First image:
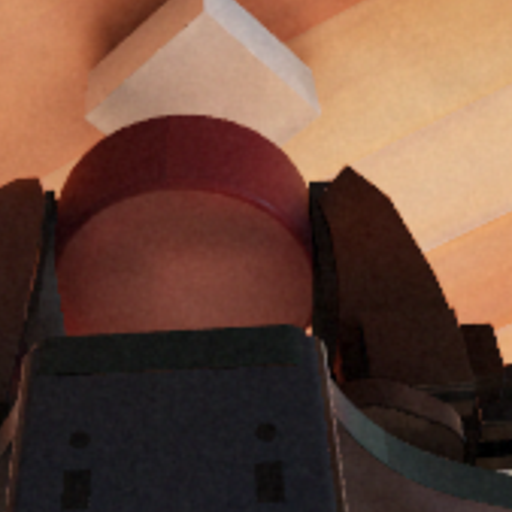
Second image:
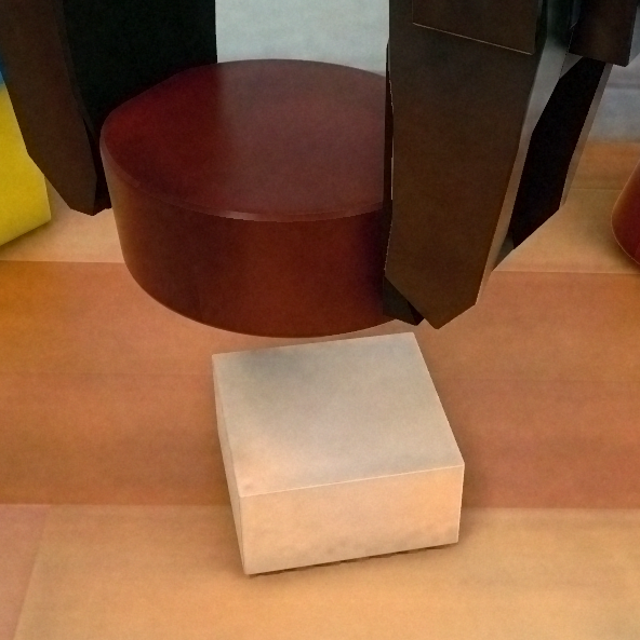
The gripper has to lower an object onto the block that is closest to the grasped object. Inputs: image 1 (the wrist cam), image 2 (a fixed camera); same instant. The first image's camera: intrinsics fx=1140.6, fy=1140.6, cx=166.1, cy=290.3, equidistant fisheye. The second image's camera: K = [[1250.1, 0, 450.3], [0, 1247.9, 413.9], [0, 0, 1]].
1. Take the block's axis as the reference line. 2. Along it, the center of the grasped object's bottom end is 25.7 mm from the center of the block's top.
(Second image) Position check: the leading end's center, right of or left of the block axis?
Left
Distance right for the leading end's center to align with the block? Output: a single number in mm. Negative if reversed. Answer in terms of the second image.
5
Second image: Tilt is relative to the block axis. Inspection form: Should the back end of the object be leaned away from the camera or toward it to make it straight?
The back end should be leaned 2° toward the camera.
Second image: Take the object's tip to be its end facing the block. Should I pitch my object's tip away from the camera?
Yes.
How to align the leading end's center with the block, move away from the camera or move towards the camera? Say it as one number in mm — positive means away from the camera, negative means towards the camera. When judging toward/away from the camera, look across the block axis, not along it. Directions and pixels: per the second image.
0
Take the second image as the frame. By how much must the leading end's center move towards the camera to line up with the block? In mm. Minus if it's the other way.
0
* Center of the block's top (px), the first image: (203,116)
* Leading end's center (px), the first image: (184,222)
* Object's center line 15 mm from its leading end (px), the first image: (185,283)
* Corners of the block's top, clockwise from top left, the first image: (81,118), (204,8), (323,115), (201,211)
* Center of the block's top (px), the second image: (333,406)
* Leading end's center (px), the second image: (293,247)
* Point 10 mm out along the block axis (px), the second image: (332,348)
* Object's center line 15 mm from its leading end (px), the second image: (291,134)
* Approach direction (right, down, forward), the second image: [-0.06, 0.76, 0.65]
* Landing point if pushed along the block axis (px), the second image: (298,408)
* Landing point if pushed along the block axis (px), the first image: (181,130)
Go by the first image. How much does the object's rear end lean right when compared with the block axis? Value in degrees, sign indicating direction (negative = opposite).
-1
